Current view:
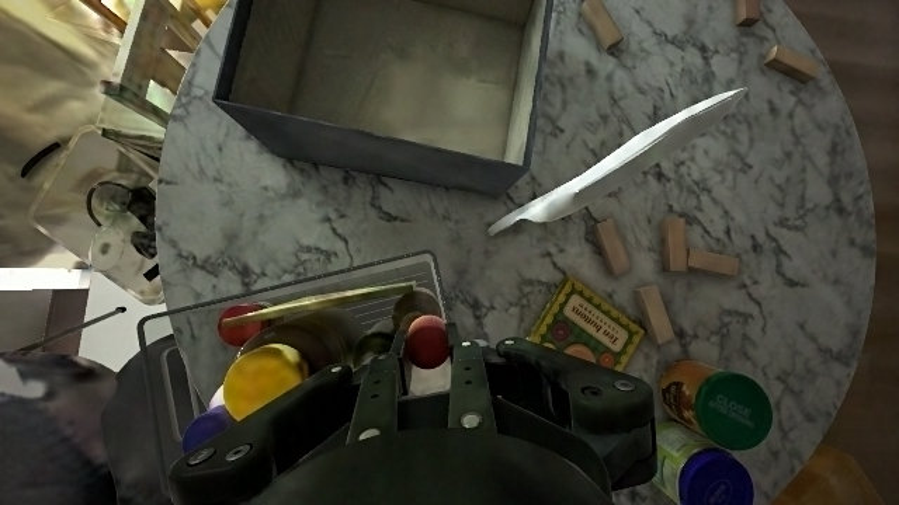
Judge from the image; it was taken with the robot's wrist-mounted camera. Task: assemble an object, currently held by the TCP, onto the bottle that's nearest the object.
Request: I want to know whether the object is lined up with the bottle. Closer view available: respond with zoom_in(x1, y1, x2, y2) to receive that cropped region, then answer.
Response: zoom_in(350, 240, 500, 390)
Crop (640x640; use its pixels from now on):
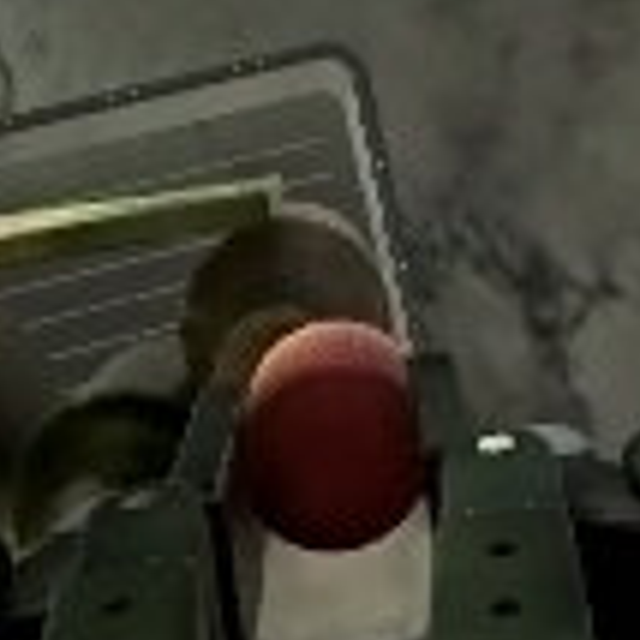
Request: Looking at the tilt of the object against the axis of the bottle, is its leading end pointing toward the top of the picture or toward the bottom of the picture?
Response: Up
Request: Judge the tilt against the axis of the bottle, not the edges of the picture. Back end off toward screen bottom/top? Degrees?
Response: Toward screen bottom, 9°
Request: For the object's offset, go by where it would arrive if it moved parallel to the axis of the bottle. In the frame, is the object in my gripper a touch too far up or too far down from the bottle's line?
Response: up
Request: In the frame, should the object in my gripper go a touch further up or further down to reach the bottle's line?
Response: down
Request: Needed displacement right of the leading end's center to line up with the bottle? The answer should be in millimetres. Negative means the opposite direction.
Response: -9
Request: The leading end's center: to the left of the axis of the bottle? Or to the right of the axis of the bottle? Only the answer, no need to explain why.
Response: Right
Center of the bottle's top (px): [276, 388]
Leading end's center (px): [334, 407]
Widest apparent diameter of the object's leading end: 178 px
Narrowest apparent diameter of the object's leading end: 170 px
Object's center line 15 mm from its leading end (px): [337, 448]
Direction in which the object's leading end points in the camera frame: [-0.09, -0.07, 0.99]
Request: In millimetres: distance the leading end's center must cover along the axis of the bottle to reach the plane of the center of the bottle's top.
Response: Unclear when looking along the axis: probably 11 to 33 mm. A side view would settle it.
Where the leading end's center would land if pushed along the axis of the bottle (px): [333, 372]
